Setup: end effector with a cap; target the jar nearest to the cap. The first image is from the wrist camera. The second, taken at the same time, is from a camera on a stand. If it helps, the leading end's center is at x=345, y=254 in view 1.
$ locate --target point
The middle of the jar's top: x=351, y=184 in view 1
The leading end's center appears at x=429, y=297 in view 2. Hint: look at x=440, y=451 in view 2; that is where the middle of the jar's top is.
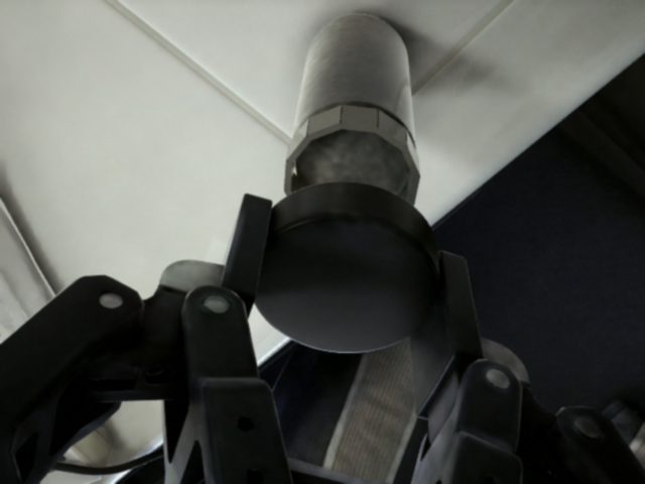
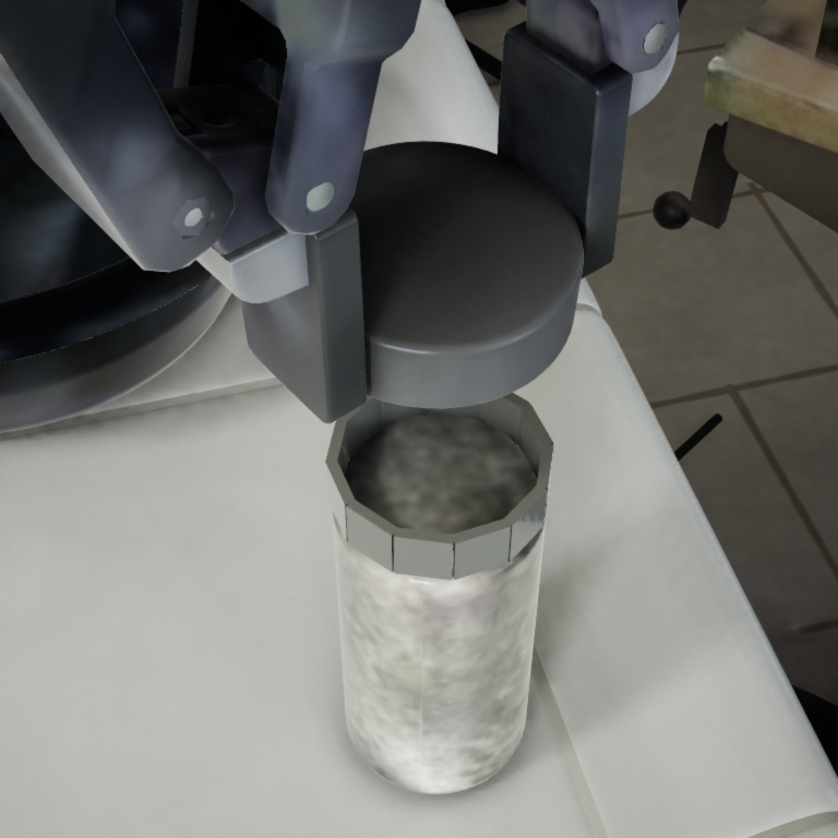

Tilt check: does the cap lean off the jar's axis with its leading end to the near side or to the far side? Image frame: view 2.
Far side
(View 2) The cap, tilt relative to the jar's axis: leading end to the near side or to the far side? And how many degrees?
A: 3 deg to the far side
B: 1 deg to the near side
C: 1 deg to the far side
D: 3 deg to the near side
A
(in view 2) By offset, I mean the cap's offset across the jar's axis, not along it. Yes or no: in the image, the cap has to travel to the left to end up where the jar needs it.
No
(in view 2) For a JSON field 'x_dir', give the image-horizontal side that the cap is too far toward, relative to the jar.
left
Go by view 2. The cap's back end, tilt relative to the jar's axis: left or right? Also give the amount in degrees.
Right, 3 deg
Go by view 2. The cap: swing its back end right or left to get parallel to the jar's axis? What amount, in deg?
Left, 3 deg
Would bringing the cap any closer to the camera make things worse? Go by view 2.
No
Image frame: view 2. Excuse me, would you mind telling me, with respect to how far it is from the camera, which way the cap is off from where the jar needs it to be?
Too far from the camera
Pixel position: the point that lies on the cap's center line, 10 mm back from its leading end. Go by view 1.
x=343, y=282
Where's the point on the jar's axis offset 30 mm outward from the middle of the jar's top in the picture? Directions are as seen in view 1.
x=348, y=246
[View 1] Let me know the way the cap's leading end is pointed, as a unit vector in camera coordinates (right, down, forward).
[0.08, -0.65, 0.75]
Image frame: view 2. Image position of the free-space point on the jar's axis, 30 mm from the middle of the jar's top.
x=441, y=328
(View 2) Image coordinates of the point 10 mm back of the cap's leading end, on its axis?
x=433, y=252
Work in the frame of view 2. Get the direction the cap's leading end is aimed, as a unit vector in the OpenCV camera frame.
[-0.04, 0.63, 0.78]
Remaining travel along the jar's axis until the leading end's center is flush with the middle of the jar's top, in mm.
36.0 mm
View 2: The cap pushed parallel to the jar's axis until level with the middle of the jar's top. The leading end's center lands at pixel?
x=429, y=448
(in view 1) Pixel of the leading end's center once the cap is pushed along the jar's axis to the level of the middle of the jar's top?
x=349, y=178
